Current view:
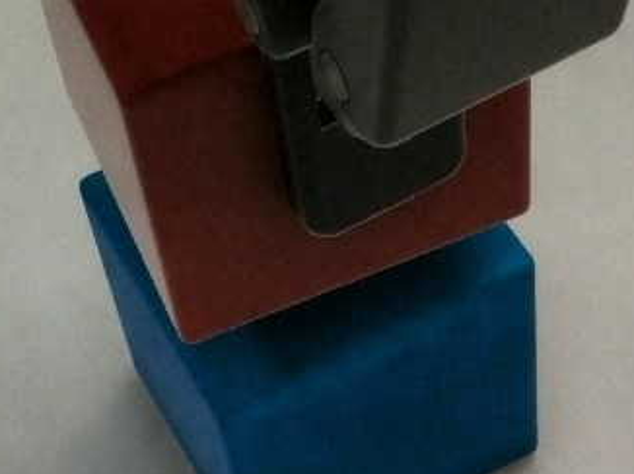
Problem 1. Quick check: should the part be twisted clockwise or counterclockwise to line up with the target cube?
counterclockwise
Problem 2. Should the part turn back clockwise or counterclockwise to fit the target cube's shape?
counterclockwise
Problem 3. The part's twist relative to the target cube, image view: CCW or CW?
CW
